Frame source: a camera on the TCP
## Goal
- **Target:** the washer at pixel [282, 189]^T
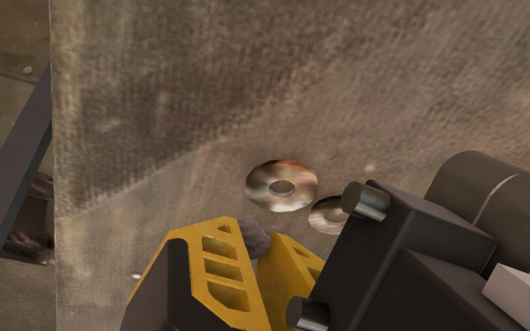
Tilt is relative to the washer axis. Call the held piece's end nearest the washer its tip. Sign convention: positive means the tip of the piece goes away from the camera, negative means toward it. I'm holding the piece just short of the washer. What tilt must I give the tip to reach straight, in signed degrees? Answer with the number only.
-4.7

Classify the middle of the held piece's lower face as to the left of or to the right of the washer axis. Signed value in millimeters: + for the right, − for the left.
-13.7

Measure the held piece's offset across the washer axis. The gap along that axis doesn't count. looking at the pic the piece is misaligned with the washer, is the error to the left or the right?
to the left

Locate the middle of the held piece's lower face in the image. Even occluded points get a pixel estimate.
[246, 232]

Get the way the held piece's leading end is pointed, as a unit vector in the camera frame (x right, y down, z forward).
[-0.05, -0.68, 0.74]

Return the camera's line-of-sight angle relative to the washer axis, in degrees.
50.4

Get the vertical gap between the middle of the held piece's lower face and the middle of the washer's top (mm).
21.0

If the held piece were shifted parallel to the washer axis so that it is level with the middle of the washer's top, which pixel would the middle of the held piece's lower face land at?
[247, 188]
